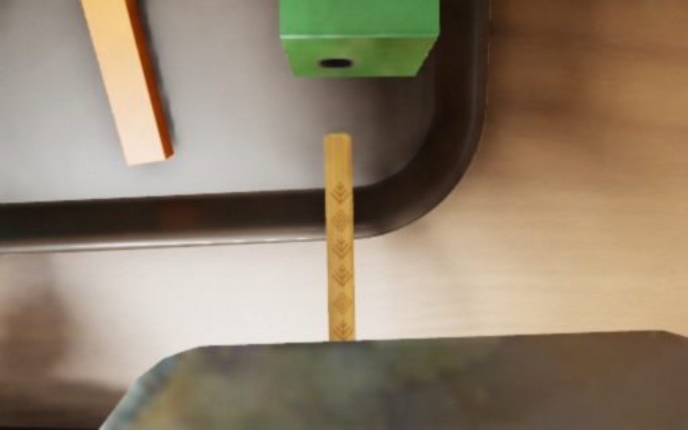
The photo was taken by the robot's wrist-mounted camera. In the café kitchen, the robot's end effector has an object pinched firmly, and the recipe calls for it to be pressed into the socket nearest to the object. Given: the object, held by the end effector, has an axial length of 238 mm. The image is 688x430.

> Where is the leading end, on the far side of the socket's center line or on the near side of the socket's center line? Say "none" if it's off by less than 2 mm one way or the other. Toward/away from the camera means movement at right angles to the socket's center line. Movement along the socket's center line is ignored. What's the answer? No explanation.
far side
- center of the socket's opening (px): (336, 63)
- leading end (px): (337, 133)
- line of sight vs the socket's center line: 75°
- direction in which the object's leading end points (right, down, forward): [-0.02, -1.00, 0.00]
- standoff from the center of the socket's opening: 17.2 mm
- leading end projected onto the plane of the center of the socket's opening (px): (336, 66)
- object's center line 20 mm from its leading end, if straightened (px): (338, 211)
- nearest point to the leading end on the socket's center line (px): (336, 132)
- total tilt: 1°
